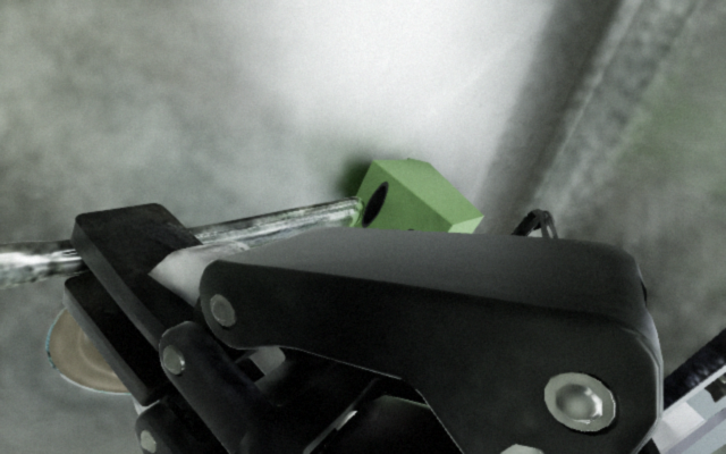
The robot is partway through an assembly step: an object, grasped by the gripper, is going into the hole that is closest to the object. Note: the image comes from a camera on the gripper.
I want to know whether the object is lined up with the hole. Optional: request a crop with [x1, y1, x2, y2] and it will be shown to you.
[220, 70, 490, 340]
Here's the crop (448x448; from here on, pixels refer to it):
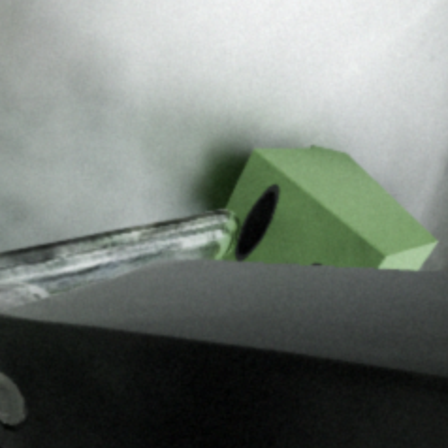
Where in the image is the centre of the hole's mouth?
(256, 224)
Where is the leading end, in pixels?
(233, 242)
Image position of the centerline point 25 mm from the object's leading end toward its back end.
(168, 251)
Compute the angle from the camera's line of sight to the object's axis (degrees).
39.8
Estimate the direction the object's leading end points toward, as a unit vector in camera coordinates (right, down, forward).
[0.63, -0.12, 0.77]
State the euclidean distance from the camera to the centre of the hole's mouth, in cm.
19.3 cm
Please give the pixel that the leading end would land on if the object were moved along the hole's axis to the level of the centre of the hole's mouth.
(269, 235)
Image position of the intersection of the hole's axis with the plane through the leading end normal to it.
(220, 229)
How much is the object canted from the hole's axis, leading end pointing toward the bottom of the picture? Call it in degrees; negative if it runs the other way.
1.2
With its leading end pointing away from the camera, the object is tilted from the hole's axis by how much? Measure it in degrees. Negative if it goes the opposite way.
0.7
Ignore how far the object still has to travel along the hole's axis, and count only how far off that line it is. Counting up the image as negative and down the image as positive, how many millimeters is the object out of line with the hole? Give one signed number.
+3.9 mm
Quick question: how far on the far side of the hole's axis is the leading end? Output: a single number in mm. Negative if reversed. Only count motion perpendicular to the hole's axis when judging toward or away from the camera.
-4.1
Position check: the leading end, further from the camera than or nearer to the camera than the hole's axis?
Nearer
